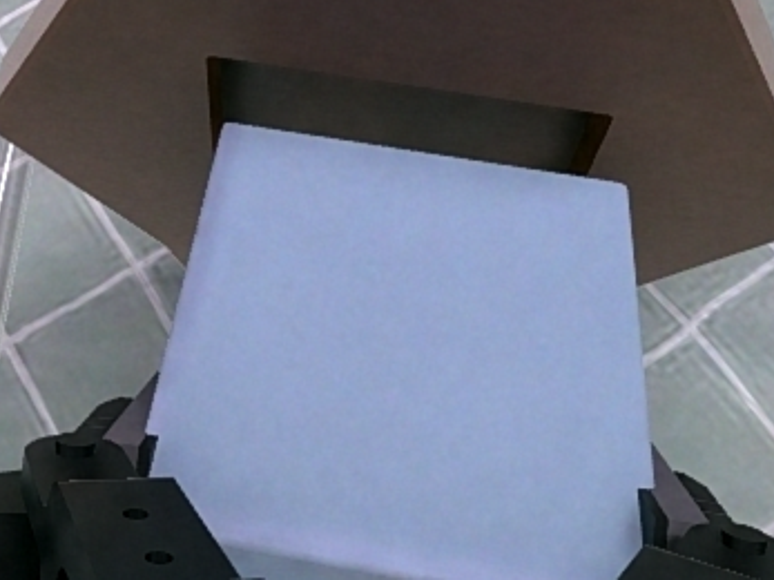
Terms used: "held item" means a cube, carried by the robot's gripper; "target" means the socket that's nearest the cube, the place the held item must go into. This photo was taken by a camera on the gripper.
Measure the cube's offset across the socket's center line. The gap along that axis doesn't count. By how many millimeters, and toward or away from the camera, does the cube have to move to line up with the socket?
4.4 mm toward the camera.
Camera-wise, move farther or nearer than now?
Nearer
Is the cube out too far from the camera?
Yes
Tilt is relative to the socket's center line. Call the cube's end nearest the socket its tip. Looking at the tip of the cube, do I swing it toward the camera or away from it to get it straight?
Toward
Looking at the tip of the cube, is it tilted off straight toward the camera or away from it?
Away
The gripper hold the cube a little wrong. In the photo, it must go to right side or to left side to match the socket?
Left side
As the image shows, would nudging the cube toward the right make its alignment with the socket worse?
Yes
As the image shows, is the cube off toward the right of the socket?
Yes
